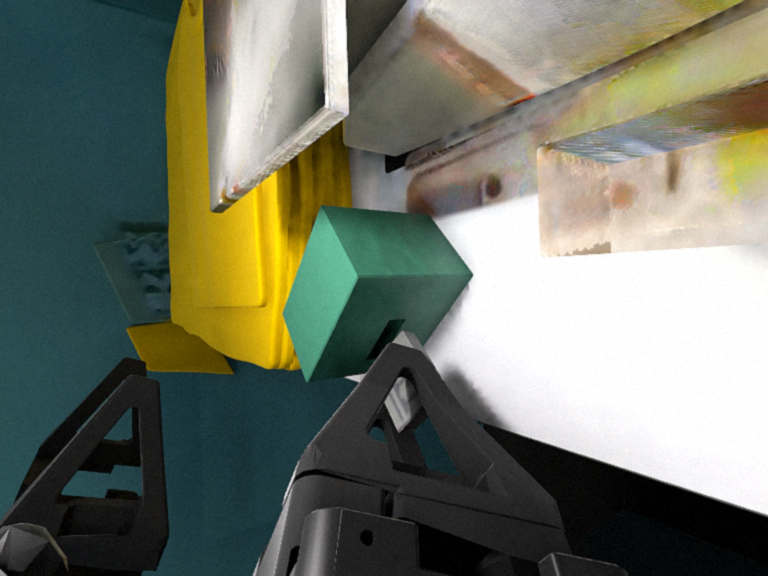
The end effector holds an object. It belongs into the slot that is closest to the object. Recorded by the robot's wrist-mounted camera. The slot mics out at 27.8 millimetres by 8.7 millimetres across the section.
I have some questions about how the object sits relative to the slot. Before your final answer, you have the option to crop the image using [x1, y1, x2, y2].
[330, 290, 480, 440]
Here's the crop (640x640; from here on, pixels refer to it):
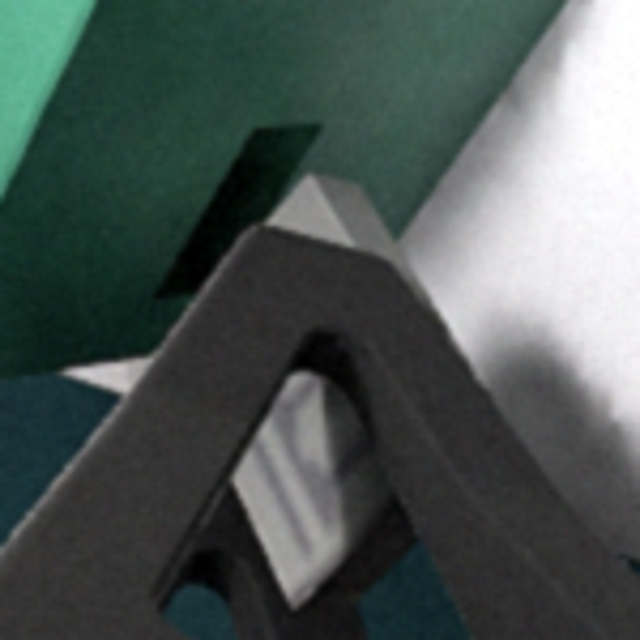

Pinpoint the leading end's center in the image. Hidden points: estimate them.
[259, 259]

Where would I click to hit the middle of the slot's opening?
[235, 214]

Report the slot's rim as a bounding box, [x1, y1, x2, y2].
[151, 122, 325, 300]

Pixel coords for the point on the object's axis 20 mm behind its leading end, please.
[339, 419]

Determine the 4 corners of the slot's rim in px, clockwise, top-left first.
[253, 128], [325, 122], [220, 291], [151, 300]

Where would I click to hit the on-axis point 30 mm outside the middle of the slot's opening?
[364, 468]

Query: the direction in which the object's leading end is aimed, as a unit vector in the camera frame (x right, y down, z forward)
[-0.37, -0.66, 0.66]

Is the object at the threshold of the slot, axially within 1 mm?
no

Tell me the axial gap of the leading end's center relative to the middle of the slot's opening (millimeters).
4.4 mm

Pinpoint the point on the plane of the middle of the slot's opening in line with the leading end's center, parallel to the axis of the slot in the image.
[242, 225]

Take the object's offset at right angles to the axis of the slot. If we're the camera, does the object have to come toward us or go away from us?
toward us

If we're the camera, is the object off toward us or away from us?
away from us

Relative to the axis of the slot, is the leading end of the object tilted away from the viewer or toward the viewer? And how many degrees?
away, 5.9°

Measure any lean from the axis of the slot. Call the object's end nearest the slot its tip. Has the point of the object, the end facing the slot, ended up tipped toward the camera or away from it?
Away from it

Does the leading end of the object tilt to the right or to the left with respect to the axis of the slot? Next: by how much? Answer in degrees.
right, 0.3°

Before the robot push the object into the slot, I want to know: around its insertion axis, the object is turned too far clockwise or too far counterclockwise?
Too far clockwise

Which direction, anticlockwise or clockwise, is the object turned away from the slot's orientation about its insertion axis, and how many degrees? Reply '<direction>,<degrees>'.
clockwise,15.6

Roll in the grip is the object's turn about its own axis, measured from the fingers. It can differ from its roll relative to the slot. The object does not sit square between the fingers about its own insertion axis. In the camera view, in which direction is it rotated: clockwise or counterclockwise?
Clockwise

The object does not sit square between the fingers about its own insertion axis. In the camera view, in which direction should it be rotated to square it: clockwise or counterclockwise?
Counterclockwise
